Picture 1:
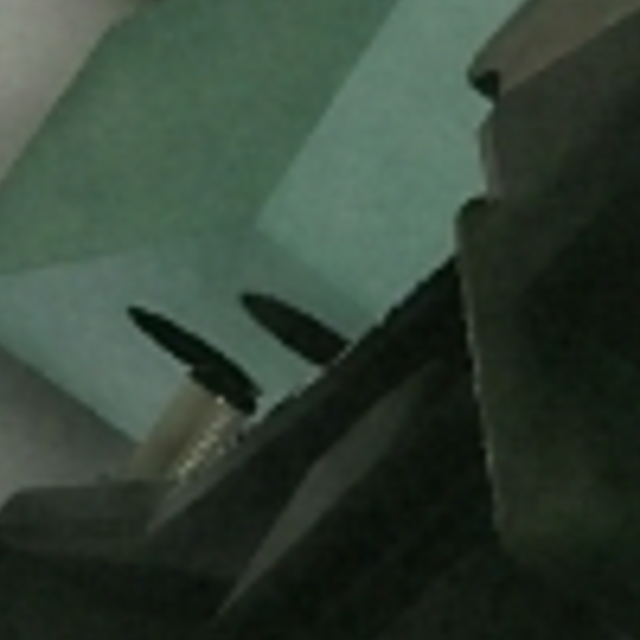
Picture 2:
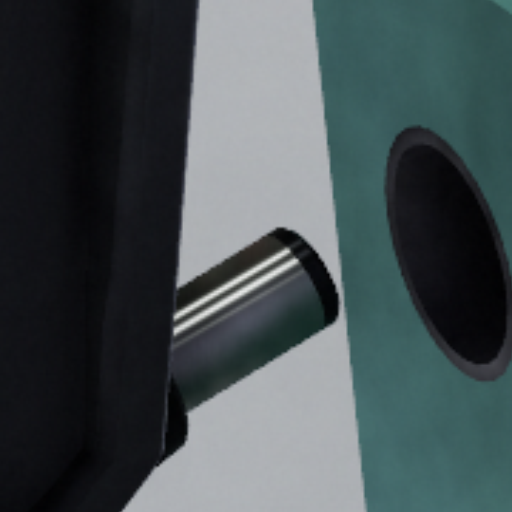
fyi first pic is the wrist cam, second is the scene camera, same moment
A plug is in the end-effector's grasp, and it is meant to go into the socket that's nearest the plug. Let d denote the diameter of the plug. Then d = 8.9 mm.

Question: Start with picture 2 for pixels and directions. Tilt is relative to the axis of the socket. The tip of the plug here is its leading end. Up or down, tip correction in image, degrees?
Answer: Down 12°

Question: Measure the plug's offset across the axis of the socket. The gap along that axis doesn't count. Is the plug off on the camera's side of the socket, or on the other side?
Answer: the other side

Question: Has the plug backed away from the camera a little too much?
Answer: Yes

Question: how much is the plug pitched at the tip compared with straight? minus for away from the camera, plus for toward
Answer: +4°

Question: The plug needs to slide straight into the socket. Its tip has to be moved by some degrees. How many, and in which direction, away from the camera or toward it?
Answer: 4 degrees, away from the camera.

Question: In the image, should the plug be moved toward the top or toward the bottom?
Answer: Bottom

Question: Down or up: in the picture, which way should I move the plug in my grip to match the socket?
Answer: down

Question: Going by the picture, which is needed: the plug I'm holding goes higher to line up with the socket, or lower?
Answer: lower
